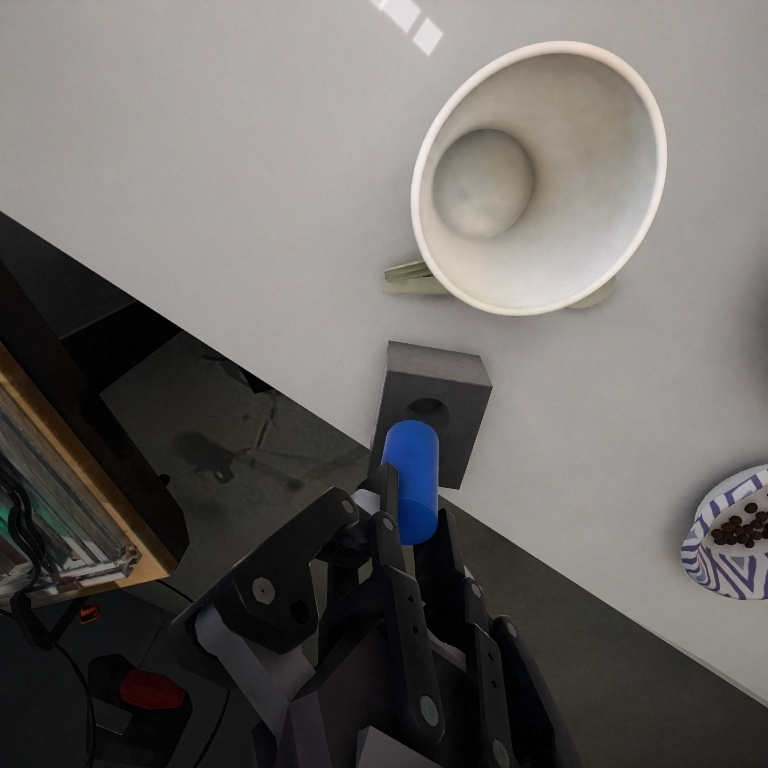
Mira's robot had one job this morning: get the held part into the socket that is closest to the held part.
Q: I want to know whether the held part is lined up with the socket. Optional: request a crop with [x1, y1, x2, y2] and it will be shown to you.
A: [320, 350, 520, 550]
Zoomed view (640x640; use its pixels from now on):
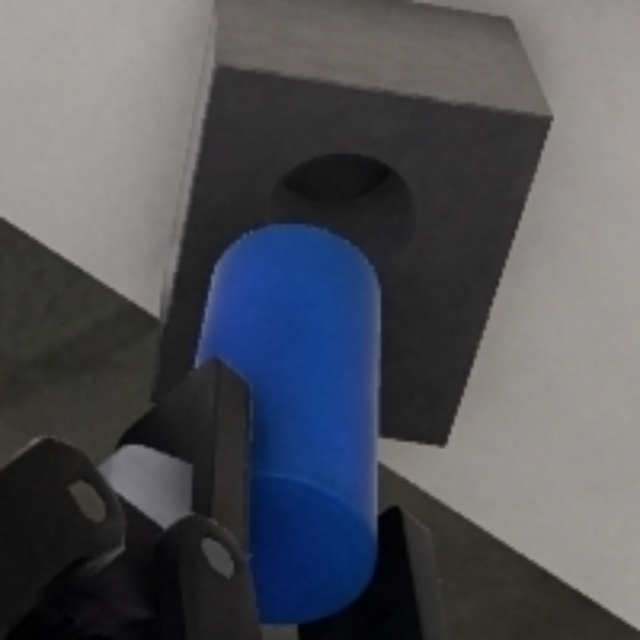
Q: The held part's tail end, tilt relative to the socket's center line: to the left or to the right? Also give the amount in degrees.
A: 5 deg left
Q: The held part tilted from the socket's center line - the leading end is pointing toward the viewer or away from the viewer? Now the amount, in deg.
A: 1 deg toward
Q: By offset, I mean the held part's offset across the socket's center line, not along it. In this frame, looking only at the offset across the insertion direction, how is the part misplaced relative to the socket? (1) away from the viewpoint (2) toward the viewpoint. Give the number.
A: 2
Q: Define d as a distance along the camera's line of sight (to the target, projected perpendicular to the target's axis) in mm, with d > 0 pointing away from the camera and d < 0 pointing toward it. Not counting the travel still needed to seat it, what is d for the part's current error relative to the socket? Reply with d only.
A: -7.2
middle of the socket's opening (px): [340, 218]
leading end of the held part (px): [295, 292]
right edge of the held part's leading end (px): [380, 291]
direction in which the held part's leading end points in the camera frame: [0.12, -0.49, 0.87]
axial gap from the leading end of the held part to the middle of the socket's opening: 34.8 mm
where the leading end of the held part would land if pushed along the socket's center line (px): [290, 191]
